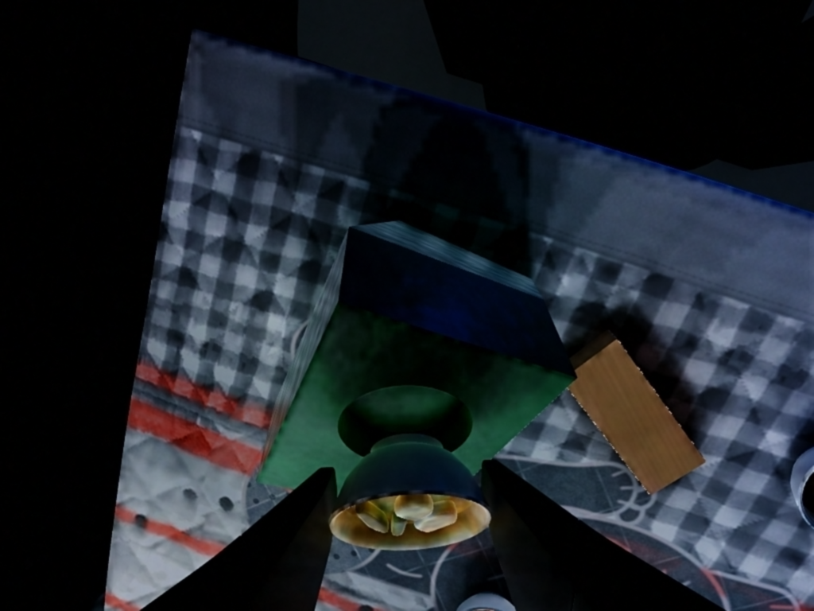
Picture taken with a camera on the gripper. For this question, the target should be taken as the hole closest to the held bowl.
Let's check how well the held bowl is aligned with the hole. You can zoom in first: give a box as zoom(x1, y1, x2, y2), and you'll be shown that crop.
zoom(310, 350, 540, 580)
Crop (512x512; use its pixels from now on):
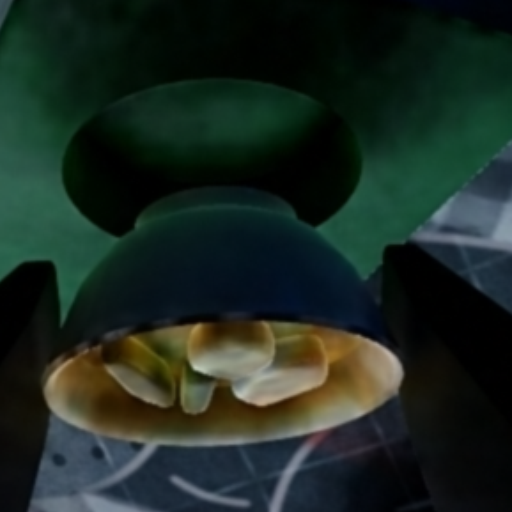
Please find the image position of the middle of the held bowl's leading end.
[216, 225]
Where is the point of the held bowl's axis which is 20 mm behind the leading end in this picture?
[224, 388]
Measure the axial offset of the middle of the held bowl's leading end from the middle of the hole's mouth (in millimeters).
7.3 mm
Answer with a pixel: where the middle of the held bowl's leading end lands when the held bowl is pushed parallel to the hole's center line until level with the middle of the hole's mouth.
[214, 177]
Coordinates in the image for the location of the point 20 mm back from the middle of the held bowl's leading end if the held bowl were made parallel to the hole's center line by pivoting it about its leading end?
[222, 382]
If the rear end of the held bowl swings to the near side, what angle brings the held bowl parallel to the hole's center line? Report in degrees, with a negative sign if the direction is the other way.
5
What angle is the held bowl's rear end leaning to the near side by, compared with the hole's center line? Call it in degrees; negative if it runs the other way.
-5
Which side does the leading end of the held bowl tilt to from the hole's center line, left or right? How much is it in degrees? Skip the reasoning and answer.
Left, 1 deg
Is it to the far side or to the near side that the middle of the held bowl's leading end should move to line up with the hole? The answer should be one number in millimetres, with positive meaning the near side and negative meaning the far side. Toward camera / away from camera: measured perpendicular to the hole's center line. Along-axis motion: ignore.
0.5
